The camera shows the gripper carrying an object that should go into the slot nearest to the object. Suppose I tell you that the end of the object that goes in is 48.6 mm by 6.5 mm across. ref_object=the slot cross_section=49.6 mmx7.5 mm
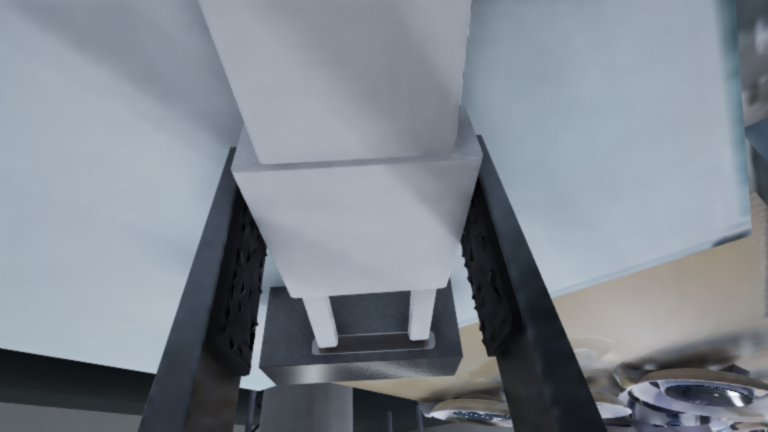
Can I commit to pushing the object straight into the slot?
No. Swing the object's rear end 5° to the near side, pivoting on its leading end. Then guide it straight in.
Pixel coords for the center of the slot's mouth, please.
(373, 342)
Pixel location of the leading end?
(373, 337)
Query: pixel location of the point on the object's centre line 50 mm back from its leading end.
(366, 275)
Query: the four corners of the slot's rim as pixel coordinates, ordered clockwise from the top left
(319, 337), (427, 331), (429, 347), (318, 353)
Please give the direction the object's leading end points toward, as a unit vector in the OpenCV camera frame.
[0.03, 0.66, 0.75]
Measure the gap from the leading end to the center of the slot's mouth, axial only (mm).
8 mm
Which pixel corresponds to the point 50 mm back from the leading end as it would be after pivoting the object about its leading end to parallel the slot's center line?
(366, 285)
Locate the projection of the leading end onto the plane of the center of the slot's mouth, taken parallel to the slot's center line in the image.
(374, 342)
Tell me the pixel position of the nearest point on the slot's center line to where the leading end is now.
(372, 336)
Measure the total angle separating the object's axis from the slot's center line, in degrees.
5°
